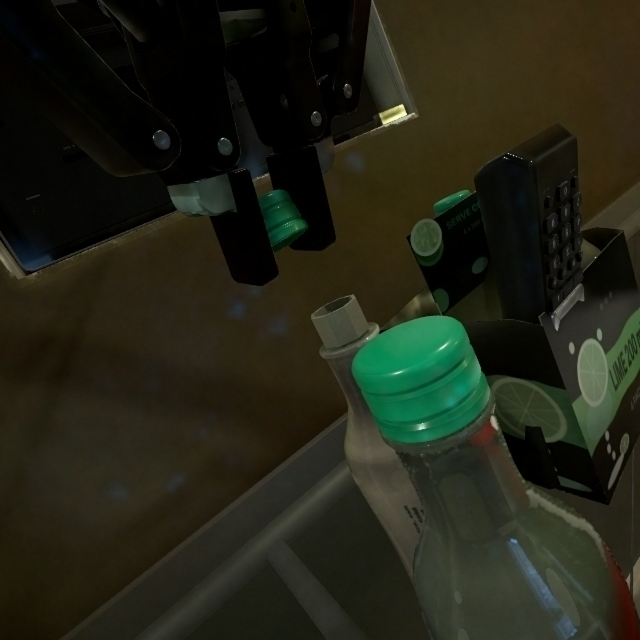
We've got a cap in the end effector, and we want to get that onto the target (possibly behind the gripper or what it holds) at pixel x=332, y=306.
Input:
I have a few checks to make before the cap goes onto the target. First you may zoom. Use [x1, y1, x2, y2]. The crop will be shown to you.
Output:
[230, 210, 410, 390]
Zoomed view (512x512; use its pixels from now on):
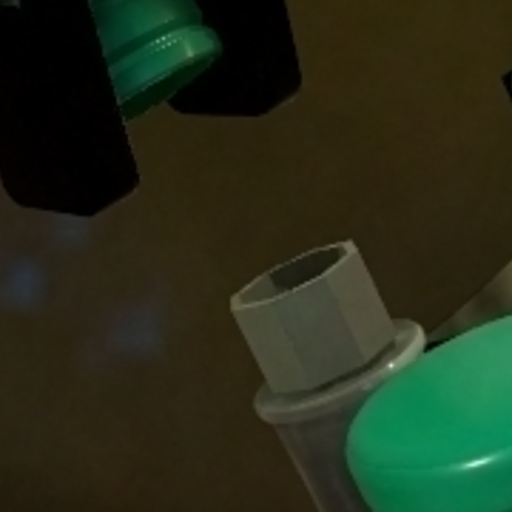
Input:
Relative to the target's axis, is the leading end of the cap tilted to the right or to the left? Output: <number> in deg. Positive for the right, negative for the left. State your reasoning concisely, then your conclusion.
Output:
Leading end at (142, 102)
10 mm back along its center line: (102, 36)
If it were straight, that would be at (107, 31)
The difference has a component of 6.8 px to the left
At about 7.67 px/mm, that's 6.8 / 7.67 = 0.9 mm
Its upper end leans asin(0.9 / 10) = 5° that way, so its leading end points to the right
Answer: 5
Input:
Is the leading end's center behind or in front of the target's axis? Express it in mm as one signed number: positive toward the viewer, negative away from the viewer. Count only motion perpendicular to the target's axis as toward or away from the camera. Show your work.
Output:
Leading end at (142, 102), target at (292, 274)
Gap along the axis ≈ 30.1 mm
Pushed straight on, it lands at (243, 301)
Its miss has a component of 2.6 px toward the viewer
Scale that way ≈ 1.54 px/mm
Offset = 2.6 / 1.54 = 1.7 mm
Answer: 1.7
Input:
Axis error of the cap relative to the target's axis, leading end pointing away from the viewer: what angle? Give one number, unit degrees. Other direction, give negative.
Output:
-8
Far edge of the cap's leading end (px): (150, 110)
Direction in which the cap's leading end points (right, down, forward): [0.52, 0.85, 0.09]
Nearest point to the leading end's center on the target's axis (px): (195, 75)
